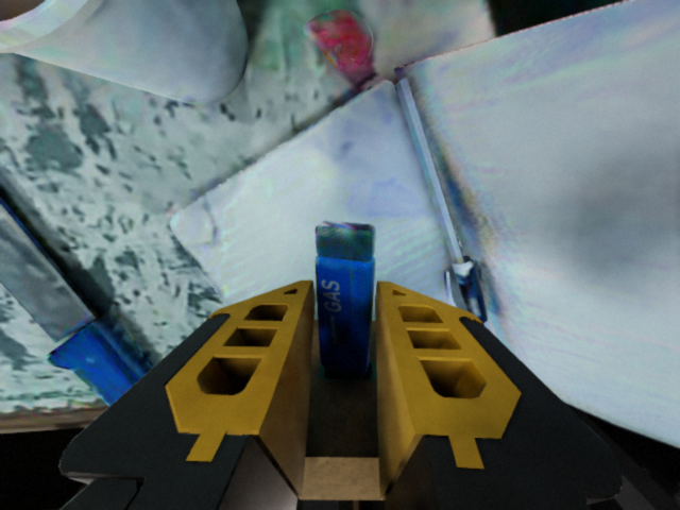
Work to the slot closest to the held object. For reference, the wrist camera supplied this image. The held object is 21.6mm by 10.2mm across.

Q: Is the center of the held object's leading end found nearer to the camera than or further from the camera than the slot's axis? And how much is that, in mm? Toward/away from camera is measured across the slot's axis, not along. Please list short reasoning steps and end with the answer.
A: Leading end at (344, 365), slot at (347, 369)
Gap along the axis ≈ 1.9 mm
Pushed straight in, it lands at (344, 368)
Its miss has a component of 0.4 px further from the camera
Scale that way ≈ 1.7 px/mm
Offset = 0.4 / 1.7 = 0.2 mm
Answer: Further, 0.2 mm
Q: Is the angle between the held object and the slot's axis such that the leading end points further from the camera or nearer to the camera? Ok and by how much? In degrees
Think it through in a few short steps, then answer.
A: If it were straight, the held object would be seen about 46° from end-on
It's seen about 41° from end-on
Its tail end leans 46 - 41 = 5° nearer to the camera, so its leading end points further from the camera
Answer: Further, 5°
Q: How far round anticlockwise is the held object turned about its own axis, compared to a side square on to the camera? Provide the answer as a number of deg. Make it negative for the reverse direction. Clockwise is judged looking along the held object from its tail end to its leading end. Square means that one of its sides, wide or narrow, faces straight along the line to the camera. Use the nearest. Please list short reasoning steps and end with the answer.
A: Across its leading end, its midline runs from (323, 360) to (366, 371)
Square to the camera, that would run from (321, 365) to (367, 366)
So it's rolled about 16° clockwise
Answer: -16
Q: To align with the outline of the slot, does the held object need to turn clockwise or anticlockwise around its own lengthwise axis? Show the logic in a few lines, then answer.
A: Across its leading end, its midline runs from (323, 360) to (366, 371)
Matched to the slot, that would run from (321, 365) to (367, 365)
So it's rolled about 18° clockwise
Answer: Anticlockwise
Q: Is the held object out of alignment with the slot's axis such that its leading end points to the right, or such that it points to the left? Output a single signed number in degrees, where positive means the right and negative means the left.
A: 1
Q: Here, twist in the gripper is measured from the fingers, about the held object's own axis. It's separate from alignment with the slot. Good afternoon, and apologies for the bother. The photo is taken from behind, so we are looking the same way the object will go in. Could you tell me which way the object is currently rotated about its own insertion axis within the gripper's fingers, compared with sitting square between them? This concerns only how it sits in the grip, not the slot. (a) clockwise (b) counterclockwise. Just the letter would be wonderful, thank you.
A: a
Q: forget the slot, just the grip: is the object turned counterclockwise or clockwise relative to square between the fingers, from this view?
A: clockwise
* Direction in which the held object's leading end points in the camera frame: [0.00, 0.91, 0.41]
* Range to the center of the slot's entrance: 12.0 cm
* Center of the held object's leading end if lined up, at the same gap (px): (348, 366)
